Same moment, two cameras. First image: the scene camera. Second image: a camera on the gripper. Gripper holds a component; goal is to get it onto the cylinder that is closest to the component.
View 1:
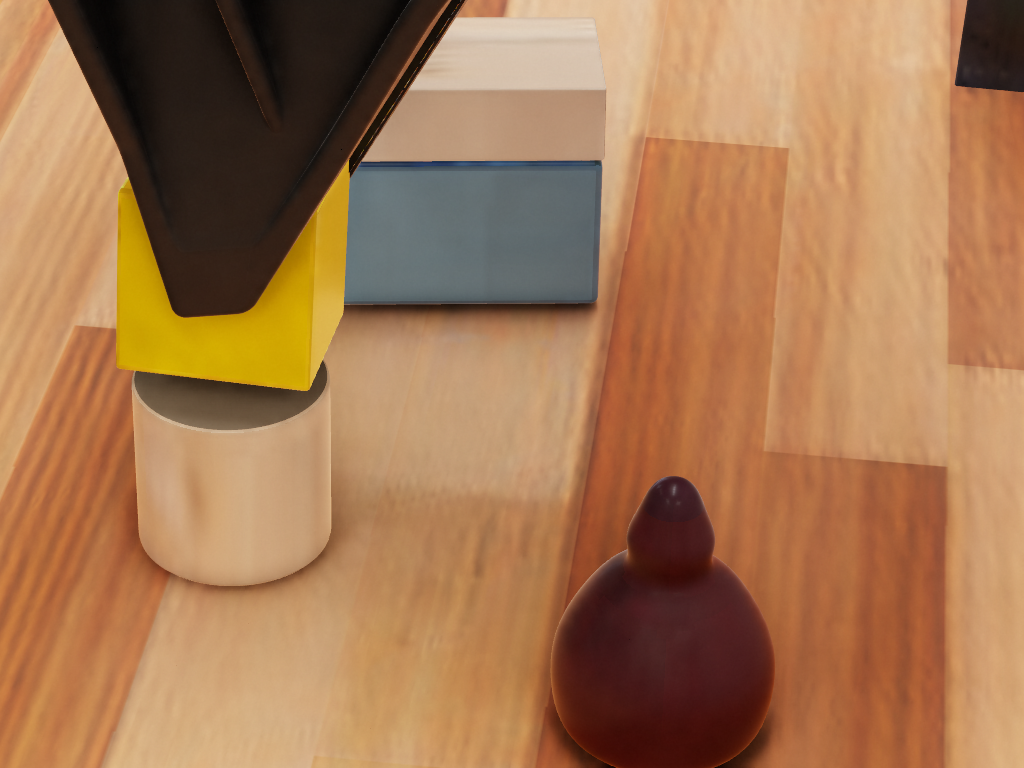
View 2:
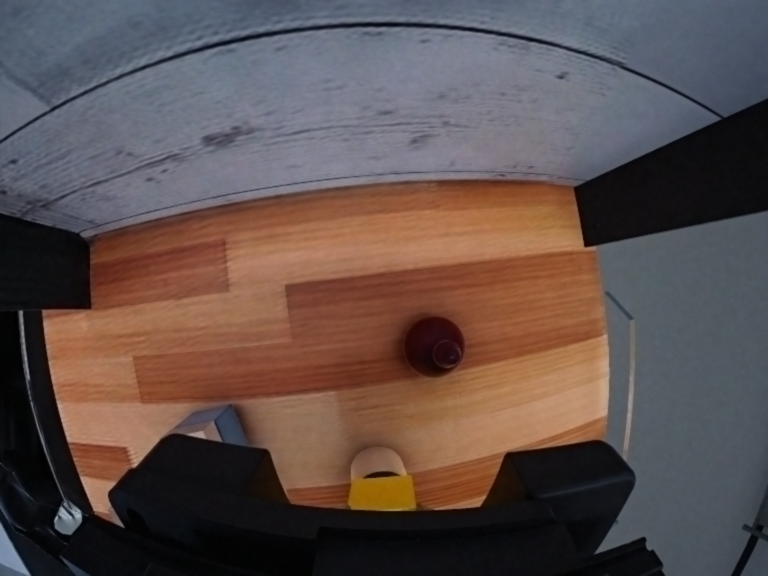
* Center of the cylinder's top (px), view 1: (230, 375)
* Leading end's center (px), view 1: (232, 341)
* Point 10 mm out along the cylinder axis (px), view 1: (229, 320)
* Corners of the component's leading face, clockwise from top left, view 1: (159, 292), (344, 314), (308, 394), (114, 370)
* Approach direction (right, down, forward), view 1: [-0.02, 0.84, 0.55]
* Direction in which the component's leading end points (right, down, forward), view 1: [-0.07, 0.89, 0.45]
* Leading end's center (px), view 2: (384, 501)
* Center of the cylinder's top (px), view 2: (382, 495)
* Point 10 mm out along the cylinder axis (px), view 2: (384, 505)
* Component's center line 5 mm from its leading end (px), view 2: (384, 506)
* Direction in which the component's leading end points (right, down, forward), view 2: [0.00, 0.04, 1.00]
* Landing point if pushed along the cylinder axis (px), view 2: (383, 494)
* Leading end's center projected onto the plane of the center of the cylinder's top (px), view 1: (233, 377)
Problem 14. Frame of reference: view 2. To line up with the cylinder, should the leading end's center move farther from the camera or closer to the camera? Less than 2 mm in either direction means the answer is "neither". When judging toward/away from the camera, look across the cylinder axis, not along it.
neither
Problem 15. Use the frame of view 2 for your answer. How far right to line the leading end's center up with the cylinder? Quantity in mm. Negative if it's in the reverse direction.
-0.4
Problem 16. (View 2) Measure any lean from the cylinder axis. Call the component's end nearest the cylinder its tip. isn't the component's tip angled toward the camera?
no
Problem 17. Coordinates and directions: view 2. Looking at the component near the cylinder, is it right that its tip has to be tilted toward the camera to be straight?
Yes
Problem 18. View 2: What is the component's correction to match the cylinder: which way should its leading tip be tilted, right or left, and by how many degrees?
Left, 6.6 degrees
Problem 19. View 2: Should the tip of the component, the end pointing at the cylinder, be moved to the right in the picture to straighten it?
No
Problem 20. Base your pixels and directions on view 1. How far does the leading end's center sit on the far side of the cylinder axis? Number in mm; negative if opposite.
-0.5
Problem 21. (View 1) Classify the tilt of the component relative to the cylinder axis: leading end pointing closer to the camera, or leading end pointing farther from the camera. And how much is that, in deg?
6.2° closer
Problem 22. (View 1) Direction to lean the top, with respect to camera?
Toward the camera.
